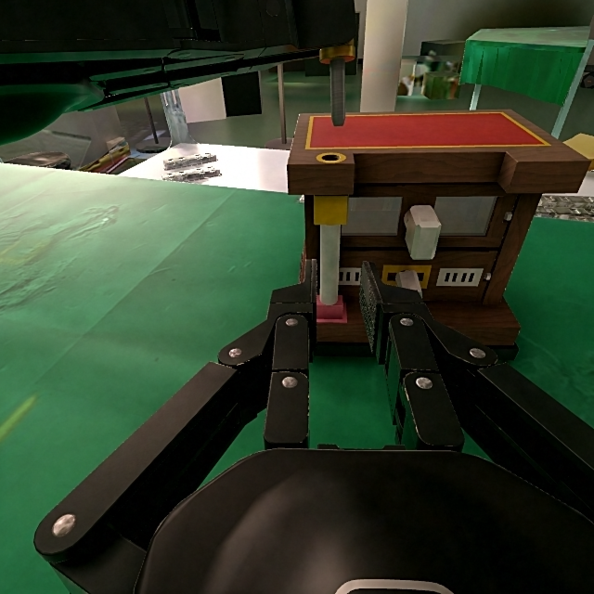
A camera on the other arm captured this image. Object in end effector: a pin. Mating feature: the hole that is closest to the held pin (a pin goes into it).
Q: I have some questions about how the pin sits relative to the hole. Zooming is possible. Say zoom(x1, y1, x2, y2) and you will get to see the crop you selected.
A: zoom(260, 40, 400, 180)
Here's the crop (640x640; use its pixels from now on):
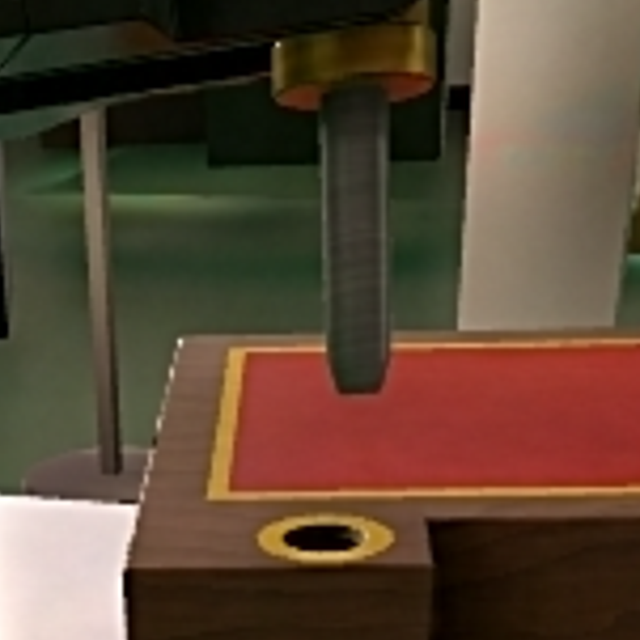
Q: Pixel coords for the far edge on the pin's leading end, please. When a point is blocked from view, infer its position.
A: (360, 395)
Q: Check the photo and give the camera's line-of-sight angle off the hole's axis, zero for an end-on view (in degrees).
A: 72°
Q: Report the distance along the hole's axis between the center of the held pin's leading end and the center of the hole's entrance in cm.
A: 1.25 cm
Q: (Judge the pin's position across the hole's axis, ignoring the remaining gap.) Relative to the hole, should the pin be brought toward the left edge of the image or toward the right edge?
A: It should be brought toward the left edge.
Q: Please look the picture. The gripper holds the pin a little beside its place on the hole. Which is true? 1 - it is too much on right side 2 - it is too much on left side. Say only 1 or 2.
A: 1
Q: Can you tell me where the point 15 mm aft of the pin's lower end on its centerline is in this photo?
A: (356, 210)
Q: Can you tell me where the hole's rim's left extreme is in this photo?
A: (287, 537)
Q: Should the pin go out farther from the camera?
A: No
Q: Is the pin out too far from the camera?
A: Yes
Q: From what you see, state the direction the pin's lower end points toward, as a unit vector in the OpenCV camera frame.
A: [0.06, 0.92, 0.38]
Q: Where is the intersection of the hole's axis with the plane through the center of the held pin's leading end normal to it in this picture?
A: (328, 400)
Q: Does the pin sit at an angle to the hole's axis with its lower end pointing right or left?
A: Right
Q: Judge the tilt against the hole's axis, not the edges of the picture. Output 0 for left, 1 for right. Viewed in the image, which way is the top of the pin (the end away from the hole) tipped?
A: 0
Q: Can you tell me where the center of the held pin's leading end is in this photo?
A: (359, 394)
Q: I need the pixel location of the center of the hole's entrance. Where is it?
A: (325, 537)
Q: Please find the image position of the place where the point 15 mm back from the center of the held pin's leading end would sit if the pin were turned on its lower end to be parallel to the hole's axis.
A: (365, 211)
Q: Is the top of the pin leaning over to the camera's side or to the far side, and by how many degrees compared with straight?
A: To the far side, 16 degrees.
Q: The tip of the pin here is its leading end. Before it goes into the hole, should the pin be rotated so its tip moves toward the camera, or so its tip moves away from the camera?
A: It should be rotated so its tip moves away from the camera.
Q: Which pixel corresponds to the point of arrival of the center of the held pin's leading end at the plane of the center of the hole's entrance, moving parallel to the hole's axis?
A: (355, 531)
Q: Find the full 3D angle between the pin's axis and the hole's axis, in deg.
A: 16°
